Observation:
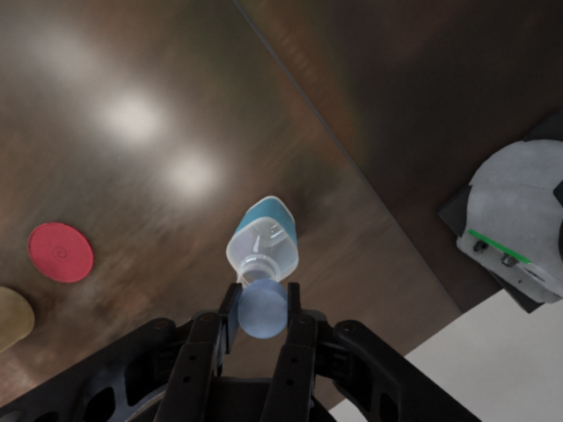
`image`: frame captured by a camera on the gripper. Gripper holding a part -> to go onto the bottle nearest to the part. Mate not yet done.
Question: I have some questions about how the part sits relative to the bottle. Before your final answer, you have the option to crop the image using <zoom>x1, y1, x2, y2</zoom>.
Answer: <zoom>230, 260, 330, 360</zoom>
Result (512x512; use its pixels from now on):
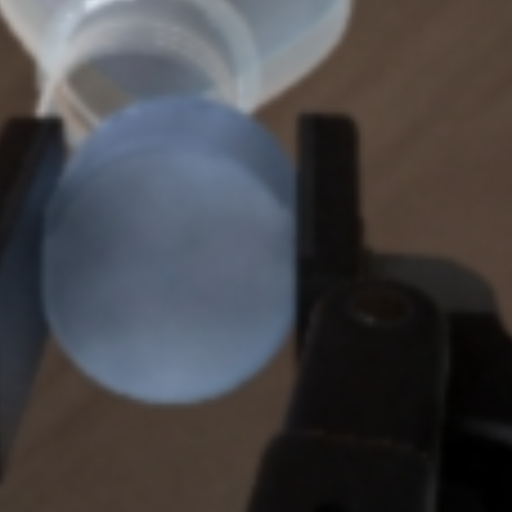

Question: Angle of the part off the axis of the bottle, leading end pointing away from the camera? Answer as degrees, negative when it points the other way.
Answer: 14

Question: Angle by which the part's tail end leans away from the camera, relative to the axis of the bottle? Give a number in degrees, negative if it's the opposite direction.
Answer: -14

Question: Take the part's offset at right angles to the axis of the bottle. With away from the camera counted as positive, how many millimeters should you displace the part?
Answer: -1 mm

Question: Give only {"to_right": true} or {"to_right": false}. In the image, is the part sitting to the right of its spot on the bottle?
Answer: {"to_right": true}

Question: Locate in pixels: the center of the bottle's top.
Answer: (135, 135)

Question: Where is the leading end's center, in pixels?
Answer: (180, 219)

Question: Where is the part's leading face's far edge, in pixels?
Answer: (158, 343)

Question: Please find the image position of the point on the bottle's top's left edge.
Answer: (35, 119)

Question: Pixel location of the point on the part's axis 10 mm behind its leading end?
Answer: (173, 252)

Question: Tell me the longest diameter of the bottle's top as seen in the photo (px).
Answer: 202

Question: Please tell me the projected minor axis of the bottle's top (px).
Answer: 178

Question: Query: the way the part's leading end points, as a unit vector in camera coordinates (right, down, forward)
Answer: [0.02, -0.02, 1.00]

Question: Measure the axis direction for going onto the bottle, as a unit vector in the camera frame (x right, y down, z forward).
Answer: [0.02, -0.26, 0.97]

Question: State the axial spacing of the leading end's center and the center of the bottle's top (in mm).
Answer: 14

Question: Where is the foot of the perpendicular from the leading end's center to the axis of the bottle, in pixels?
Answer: (122, 199)

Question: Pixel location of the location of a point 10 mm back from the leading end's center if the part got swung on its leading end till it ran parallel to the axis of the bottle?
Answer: (174, 272)

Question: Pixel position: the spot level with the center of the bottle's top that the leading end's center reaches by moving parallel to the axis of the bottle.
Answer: (189, 154)
